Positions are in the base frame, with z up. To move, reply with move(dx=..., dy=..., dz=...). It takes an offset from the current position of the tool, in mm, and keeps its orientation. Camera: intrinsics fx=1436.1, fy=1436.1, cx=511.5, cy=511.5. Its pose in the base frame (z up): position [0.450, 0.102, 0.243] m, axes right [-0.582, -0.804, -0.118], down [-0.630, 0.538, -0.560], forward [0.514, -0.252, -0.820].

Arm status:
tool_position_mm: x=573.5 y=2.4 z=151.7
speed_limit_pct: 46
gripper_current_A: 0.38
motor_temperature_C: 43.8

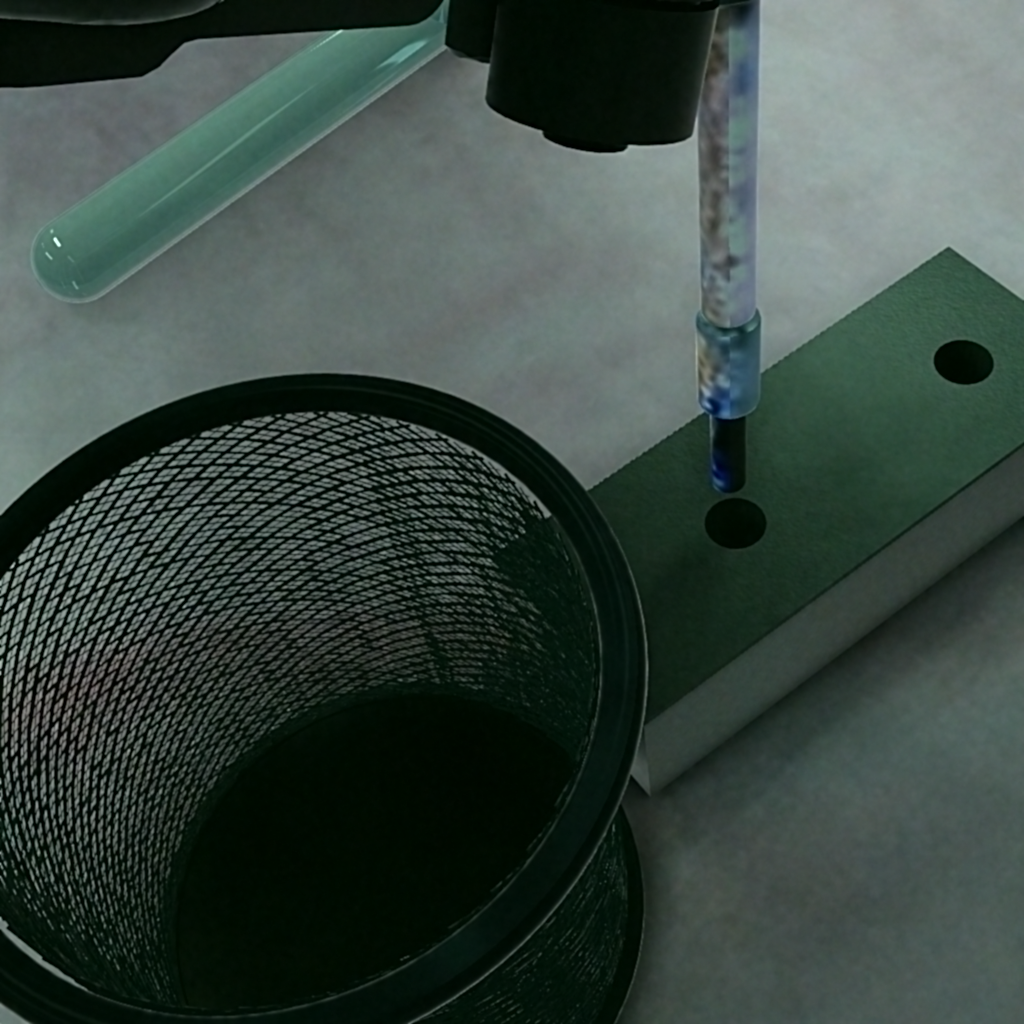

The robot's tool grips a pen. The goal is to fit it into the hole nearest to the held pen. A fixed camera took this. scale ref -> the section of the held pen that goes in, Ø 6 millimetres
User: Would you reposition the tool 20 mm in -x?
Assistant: move(dx=-20.0, dy=0.0, dz=0.0)
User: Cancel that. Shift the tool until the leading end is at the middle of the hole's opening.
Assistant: move(dx=-3.2, dy=1.2, dz=-7.3)
